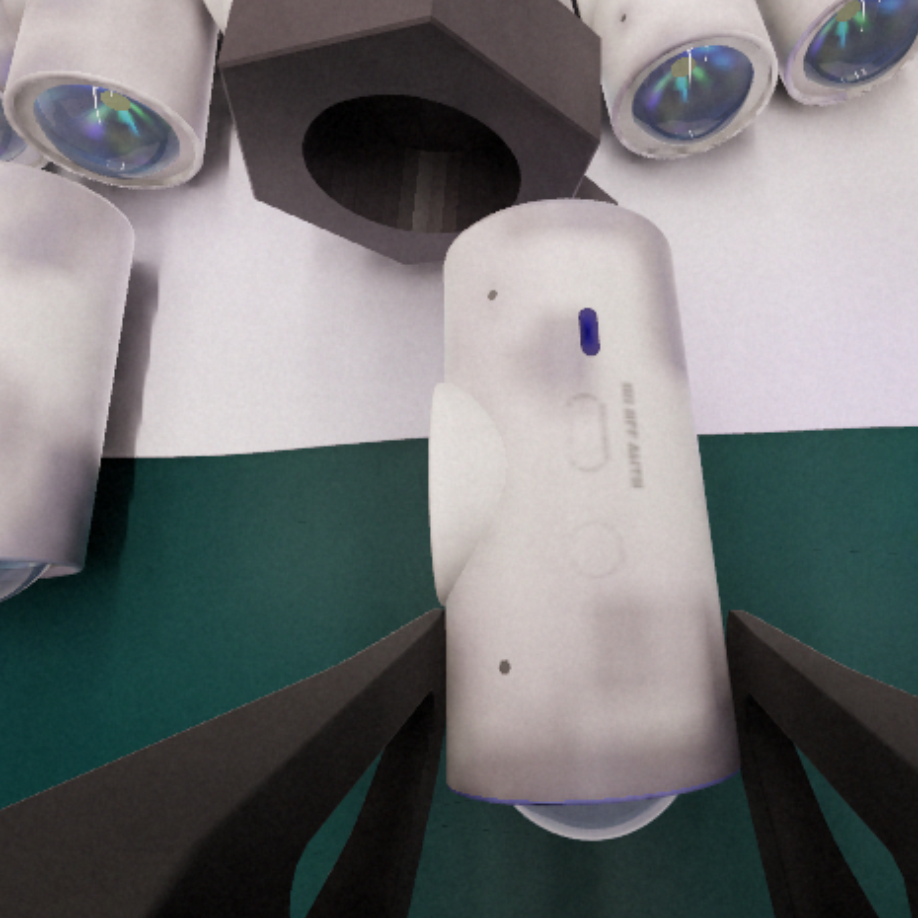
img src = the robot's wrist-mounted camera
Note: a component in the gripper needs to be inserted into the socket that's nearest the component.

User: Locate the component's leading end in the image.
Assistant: (557, 264)
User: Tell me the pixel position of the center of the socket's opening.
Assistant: (414, 174)
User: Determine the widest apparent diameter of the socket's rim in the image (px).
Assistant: 221 px
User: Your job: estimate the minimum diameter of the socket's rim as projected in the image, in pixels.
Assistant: 133 px
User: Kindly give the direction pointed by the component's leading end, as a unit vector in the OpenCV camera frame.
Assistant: [-0.06, -0.94, 0.34]
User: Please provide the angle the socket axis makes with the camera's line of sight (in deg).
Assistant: 54 degrees
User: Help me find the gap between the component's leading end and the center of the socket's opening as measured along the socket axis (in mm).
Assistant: 24.8 mm
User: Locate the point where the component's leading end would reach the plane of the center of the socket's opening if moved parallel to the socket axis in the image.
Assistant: (560, 167)
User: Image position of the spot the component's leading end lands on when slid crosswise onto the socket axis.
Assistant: (404, 269)
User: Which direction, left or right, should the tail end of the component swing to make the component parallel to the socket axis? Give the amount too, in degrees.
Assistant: left, 5 degrees
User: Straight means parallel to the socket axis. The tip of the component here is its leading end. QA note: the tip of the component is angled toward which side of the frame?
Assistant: Left
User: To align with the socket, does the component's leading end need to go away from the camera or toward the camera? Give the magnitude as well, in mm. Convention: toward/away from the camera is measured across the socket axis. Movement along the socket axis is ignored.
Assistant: away, 8.2 mm
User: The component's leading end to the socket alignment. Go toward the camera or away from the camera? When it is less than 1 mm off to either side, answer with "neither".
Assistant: away
